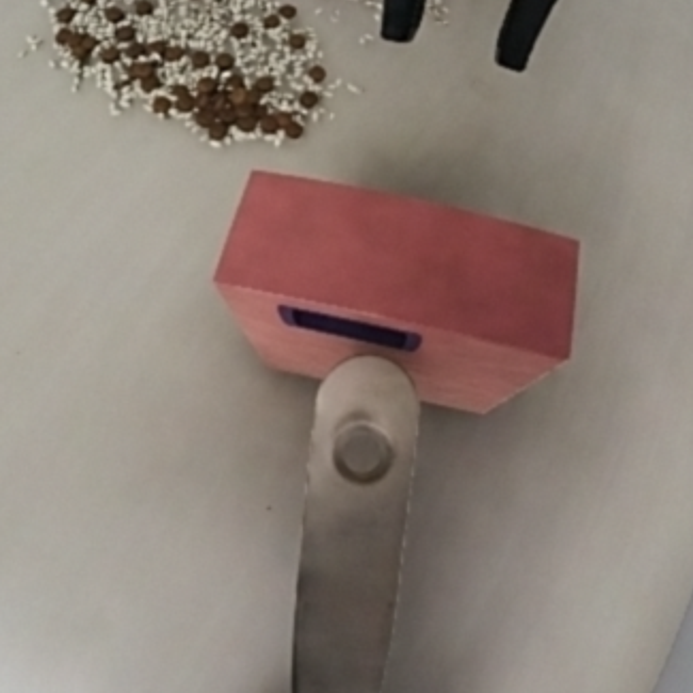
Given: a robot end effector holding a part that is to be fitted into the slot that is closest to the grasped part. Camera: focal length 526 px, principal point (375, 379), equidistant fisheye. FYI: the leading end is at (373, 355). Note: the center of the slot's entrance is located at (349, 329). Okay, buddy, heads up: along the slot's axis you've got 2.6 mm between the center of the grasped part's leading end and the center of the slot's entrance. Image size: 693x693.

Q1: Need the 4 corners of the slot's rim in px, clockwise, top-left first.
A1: (289, 308), (409, 333), (403, 348), (295, 325)
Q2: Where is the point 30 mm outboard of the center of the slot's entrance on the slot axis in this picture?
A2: (318, 459)
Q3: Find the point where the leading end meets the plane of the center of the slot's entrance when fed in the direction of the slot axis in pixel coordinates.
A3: (375, 344)
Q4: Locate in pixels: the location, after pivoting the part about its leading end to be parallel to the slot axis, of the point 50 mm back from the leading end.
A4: (327, 563)
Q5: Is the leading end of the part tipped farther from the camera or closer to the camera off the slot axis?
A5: closer
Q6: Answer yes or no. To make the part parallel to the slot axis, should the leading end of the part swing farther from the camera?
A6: yes
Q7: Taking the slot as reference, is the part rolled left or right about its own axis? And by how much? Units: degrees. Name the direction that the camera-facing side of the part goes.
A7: right, 1 degree
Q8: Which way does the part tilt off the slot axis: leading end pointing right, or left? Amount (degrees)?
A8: left, 6 degrees
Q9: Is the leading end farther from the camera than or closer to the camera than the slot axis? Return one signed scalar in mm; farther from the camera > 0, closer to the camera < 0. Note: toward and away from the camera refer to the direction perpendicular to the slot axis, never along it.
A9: 7.7
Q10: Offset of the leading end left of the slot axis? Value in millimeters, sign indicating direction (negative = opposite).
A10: -6.8
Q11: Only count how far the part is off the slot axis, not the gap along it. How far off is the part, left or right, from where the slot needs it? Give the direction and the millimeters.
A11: 6.8 mm right
